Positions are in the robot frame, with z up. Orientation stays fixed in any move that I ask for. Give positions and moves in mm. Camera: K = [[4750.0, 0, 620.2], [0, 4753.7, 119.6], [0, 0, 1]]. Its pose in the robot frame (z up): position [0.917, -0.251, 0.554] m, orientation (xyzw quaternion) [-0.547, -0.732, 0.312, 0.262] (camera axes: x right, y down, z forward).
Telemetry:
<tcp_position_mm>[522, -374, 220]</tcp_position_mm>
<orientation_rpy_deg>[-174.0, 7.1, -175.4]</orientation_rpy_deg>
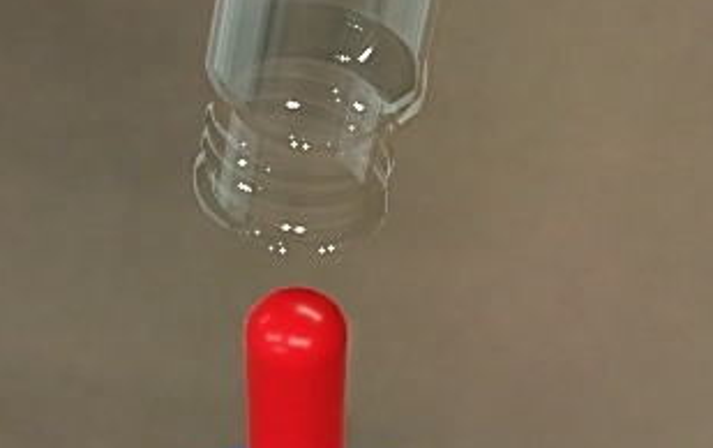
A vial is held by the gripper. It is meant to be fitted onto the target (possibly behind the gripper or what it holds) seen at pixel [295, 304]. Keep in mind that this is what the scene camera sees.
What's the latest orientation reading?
[-174.0, 7.1, -175.4]
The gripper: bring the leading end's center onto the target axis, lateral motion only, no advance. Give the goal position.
[515, -376, 220]
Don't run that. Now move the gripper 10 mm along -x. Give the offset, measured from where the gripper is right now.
[-10, 0, 0]
